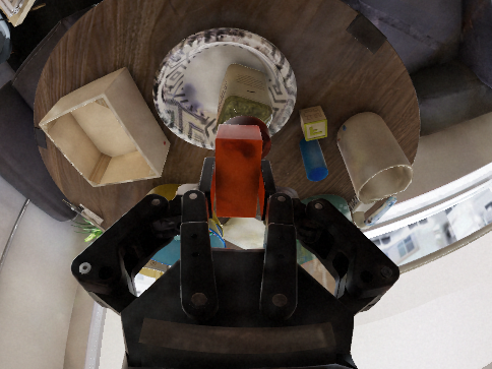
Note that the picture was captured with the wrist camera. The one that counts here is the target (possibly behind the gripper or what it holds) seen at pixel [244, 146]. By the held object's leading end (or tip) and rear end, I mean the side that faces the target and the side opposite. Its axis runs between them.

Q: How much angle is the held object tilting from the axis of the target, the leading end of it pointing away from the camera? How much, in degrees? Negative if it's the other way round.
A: +20
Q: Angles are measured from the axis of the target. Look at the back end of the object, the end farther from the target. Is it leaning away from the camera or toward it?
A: Toward it
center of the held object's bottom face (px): (237, 162)
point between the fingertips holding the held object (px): (237, 168)
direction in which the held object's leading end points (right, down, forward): [0.00, -0.40, 0.92]
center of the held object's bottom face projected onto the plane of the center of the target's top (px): (237, 146)
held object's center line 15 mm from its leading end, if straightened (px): (237, 177)
